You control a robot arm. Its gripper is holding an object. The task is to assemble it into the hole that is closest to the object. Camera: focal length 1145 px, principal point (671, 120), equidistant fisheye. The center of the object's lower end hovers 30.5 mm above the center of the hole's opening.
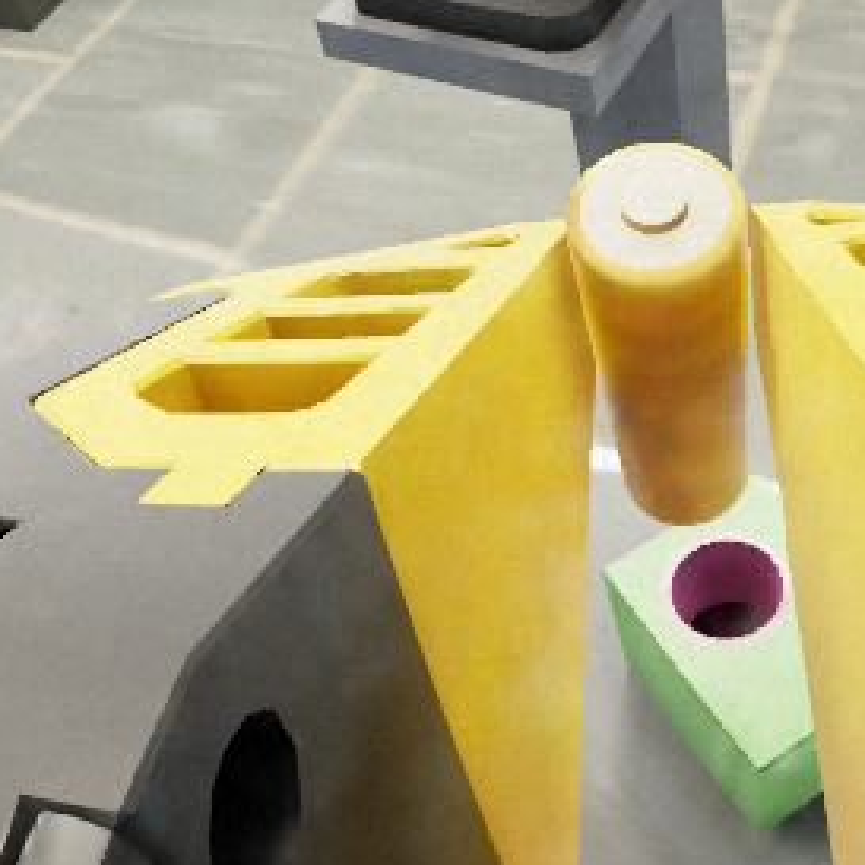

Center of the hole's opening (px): (726, 588)
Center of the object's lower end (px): (686, 471)
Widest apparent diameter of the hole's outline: 113 px
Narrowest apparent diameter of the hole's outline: 98 px
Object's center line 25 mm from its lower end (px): (673, 362)
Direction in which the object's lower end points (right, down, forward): [0.06, 0.67, 0.74]
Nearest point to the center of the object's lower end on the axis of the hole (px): (718, 471)
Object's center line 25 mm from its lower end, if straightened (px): (671, 334)
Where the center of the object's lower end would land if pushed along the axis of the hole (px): (700, 588)
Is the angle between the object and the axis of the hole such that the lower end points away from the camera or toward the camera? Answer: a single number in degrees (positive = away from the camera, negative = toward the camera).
+7
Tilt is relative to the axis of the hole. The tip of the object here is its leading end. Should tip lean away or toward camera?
toward
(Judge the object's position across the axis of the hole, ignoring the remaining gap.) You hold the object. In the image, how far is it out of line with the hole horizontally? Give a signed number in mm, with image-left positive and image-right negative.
+4 mm
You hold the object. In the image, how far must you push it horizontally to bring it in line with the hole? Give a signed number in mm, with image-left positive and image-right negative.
-4 mm
